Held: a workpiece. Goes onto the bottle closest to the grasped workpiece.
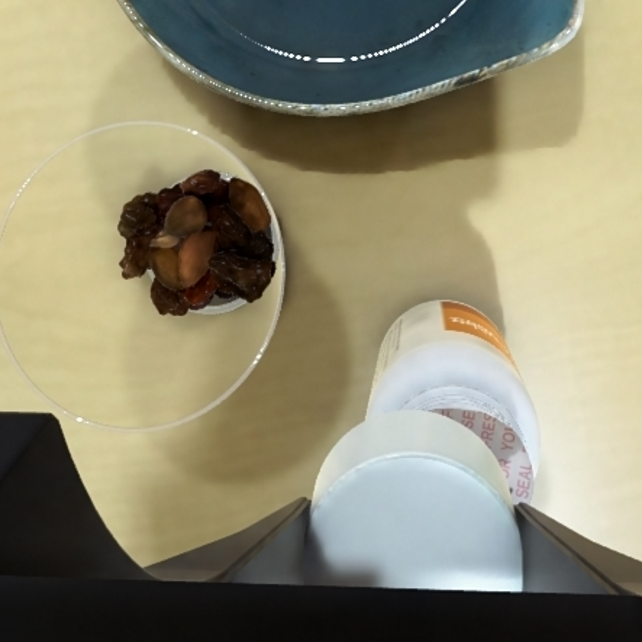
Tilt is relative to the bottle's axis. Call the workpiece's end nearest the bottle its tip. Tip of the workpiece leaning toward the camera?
Yes

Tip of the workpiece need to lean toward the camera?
No

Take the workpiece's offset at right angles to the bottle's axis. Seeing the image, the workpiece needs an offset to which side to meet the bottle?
The right

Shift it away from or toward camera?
Away
